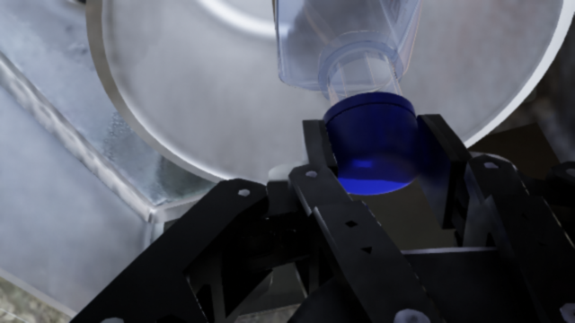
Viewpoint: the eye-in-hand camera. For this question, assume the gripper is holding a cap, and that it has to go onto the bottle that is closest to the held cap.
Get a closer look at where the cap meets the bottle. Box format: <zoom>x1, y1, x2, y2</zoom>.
<zoom>290, 40, 460, 210</zoom>
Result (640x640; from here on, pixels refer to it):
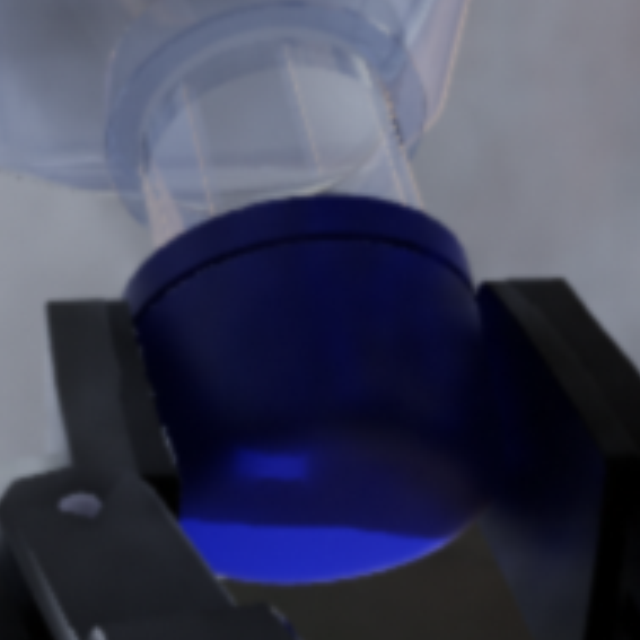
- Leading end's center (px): [292, 302]
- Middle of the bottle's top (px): [303, 279]
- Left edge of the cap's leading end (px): [122, 337]
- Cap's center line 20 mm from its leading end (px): [324, 496]
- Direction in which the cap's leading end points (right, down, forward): [-0.06, -0.86, 0.50]
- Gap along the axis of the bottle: 5 mm
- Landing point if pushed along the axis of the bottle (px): [281, 261]
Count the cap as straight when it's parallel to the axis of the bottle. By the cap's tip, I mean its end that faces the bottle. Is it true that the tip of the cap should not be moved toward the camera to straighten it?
Yes
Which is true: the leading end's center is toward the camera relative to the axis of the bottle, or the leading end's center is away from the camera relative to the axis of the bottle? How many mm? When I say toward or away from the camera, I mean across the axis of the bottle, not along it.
Toward, 3 mm
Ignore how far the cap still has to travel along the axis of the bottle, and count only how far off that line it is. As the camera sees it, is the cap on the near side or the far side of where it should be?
the near side
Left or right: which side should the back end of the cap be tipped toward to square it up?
Right
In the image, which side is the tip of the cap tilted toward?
Right
